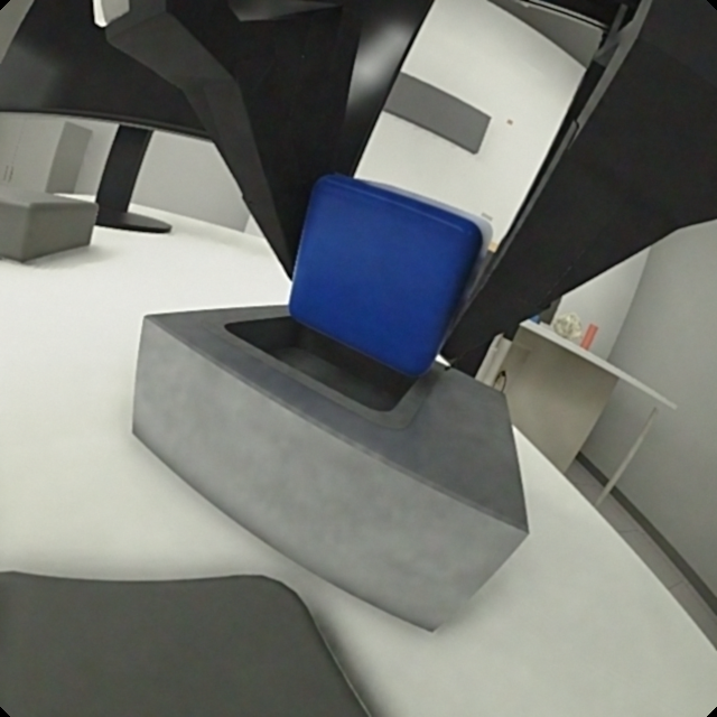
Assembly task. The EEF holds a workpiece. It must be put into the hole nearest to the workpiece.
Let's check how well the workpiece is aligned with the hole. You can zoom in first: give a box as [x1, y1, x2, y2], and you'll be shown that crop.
[190, 130, 540, 480]
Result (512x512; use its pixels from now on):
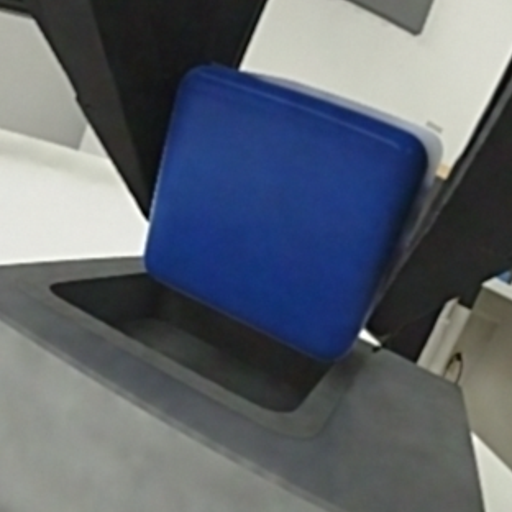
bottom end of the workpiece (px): [272, 288]
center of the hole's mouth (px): [210, 323]
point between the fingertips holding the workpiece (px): [280, 231]
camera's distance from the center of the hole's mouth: 8.5 cm
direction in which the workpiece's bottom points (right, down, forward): [-0.26, 0.82, 0.52]
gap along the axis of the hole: 5.9 mm
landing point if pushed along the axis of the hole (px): [261, 314]

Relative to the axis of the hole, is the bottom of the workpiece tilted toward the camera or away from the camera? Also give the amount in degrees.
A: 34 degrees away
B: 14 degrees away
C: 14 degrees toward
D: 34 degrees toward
B

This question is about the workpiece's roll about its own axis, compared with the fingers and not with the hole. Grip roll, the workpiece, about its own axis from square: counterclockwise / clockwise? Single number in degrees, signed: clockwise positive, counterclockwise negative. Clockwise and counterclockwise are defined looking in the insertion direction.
1

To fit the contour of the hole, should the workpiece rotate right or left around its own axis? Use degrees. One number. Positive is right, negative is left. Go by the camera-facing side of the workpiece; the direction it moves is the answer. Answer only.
0

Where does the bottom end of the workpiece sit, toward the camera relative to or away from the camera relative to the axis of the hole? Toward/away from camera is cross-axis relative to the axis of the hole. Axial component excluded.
away

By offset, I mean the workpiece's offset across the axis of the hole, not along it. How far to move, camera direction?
18.5 mm toward the camera.

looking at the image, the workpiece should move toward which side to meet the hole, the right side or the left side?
the left side

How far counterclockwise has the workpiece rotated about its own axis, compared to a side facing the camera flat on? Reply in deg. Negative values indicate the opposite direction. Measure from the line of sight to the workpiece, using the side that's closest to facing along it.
-16

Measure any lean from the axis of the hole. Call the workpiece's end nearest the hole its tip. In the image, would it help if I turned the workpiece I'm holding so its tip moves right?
No

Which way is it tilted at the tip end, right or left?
right
